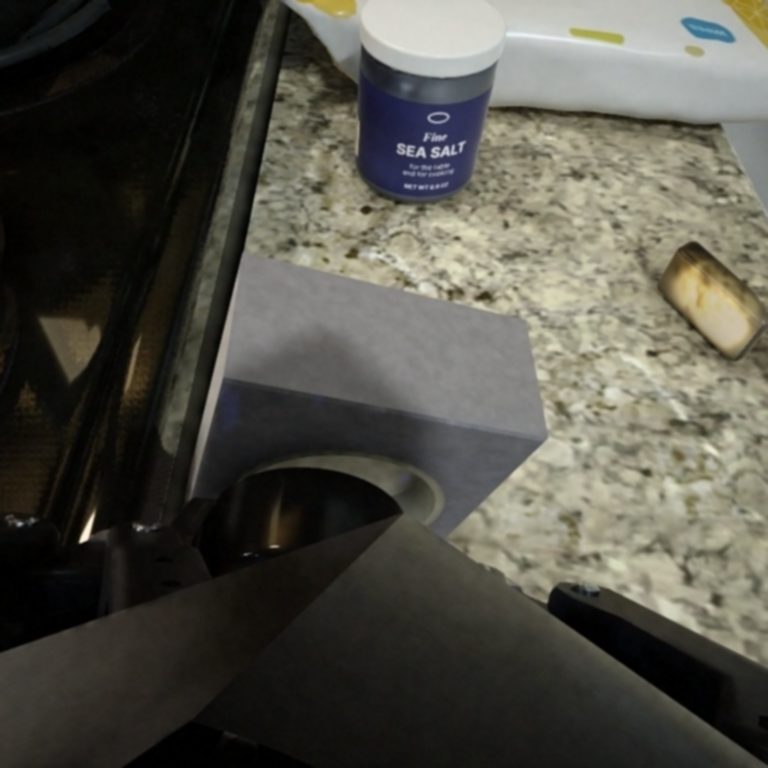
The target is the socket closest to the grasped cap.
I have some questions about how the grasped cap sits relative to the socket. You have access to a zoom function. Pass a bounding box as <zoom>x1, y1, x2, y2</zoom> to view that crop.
<zoom>100, 270, 510, 680</zoom>
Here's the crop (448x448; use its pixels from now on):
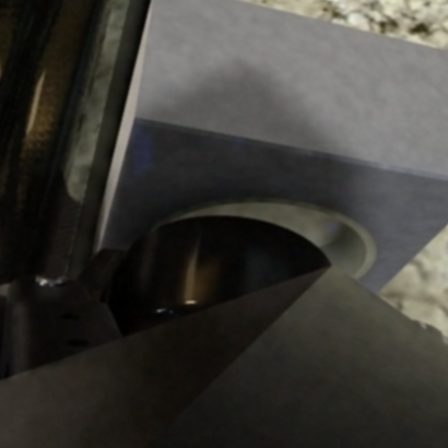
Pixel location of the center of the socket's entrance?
(259,256)
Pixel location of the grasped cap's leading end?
(230,279)
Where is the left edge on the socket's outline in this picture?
(150,254)
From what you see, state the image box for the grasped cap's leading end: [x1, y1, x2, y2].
[122, 214, 335, 332]
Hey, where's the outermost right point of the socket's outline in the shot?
(365,259)
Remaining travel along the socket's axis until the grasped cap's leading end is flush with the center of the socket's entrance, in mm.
9.2 mm
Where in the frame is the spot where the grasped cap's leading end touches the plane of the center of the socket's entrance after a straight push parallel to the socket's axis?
(232,241)
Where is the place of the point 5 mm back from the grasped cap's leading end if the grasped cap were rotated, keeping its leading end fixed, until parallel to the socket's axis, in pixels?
(228,301)
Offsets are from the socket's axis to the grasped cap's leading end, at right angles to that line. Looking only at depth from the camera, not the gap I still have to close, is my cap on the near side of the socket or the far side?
It's on the near side.
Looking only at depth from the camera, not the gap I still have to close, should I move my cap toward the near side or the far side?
Toward the far side.
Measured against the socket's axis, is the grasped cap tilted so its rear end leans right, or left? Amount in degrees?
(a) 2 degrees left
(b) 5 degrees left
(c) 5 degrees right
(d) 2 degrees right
a
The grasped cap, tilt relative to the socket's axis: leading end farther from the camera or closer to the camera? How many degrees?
9 degrees farther
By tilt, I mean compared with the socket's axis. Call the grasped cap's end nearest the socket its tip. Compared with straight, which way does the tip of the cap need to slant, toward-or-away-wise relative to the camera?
Toward the camera
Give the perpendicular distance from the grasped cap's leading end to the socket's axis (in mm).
9.7
